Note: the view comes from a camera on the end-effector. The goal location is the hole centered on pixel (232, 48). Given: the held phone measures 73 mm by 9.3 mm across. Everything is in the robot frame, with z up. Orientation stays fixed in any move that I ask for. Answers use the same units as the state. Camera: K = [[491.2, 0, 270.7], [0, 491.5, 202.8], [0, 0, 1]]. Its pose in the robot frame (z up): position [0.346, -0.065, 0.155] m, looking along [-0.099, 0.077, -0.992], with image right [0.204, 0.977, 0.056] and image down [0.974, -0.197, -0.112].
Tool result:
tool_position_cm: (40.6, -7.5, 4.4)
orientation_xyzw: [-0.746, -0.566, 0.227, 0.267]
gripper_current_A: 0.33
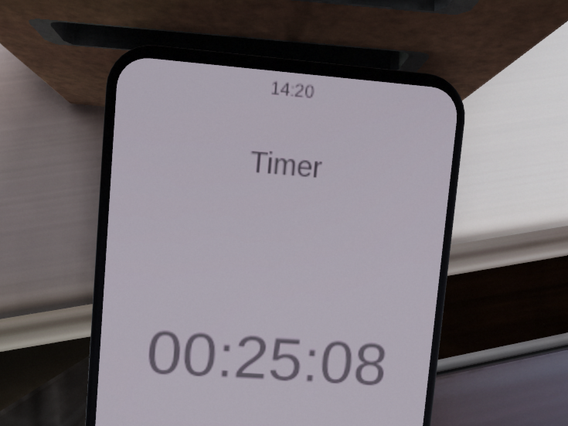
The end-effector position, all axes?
(40.6, -7.5, 4.4)

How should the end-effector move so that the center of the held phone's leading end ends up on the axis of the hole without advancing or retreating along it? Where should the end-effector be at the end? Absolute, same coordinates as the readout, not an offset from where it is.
(40.2, -8.7, 4.0)

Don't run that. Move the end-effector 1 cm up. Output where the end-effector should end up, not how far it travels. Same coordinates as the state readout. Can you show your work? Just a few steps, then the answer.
Now at (40.6, -7.5, 4.4)
Move by (0.0, 0.0, 1.0)
x: 40.6 + 0.0 = 40.6
y: -7.5 + 0.0 = -7.5
z: 4.4 + 1.0 = 5.4
So: (40.6, -7.5, 5.4)
